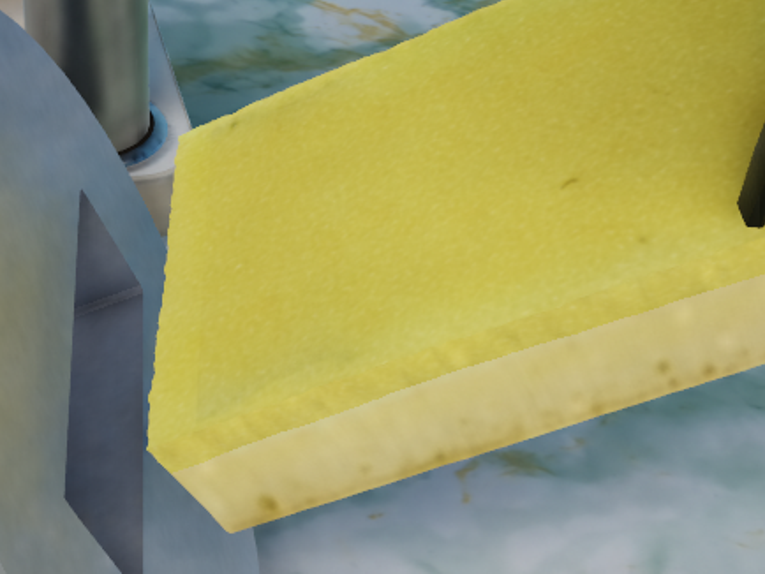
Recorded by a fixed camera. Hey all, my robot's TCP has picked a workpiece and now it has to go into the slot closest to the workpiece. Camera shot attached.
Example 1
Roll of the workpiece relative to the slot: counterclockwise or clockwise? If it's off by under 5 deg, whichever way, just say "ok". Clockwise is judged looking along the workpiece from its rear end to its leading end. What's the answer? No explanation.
ok
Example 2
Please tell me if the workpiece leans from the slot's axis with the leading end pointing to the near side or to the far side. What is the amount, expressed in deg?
8 deg to the far side
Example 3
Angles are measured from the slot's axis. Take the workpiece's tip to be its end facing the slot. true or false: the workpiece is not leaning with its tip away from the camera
false
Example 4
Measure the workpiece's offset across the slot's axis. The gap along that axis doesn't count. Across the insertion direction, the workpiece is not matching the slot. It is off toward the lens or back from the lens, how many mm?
Toward the lens, 2.5 mm.
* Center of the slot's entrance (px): (109, 377)
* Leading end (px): (196, 321)
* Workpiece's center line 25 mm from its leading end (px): (345, 266)
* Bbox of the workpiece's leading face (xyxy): [140, 135, 239, 539]
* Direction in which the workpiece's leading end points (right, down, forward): [-0.92, 0.33, 0.22]
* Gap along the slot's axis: 16.4 mm
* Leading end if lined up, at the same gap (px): (208, 342)
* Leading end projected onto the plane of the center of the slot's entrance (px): (96, 356)
